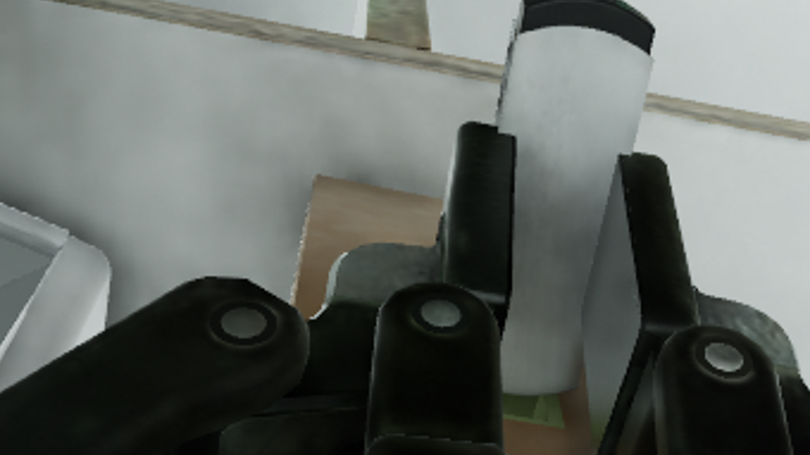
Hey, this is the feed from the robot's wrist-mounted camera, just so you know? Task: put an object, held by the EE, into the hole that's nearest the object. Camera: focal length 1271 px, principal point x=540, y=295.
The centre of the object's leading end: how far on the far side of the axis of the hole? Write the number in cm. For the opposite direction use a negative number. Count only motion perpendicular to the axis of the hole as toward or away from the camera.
0.2
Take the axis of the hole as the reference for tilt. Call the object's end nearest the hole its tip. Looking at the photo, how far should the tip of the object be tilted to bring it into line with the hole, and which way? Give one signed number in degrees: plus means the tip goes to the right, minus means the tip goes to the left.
-3°
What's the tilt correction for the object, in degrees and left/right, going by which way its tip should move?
3° left
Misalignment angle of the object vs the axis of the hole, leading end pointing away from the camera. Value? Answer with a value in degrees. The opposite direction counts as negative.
0
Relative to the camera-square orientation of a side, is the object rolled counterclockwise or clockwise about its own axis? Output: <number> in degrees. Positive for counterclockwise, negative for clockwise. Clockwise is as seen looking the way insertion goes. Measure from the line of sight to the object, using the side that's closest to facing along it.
9
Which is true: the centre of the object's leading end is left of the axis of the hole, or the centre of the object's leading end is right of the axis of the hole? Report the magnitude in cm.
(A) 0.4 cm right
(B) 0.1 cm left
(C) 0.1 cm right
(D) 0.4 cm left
A
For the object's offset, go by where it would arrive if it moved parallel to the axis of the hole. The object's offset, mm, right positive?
4 mm
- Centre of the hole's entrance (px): x=481, y=393
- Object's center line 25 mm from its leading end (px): x=544, y=225
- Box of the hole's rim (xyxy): [415, 365, 548, 421]
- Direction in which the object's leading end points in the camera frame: [-0.19, 0.90, 0.39]
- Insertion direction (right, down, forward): [-0.24, 0.88, 0.40]
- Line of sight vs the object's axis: 62 degrees
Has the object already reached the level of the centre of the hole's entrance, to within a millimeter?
Yes
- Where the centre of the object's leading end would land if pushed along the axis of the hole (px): x=509, y=392
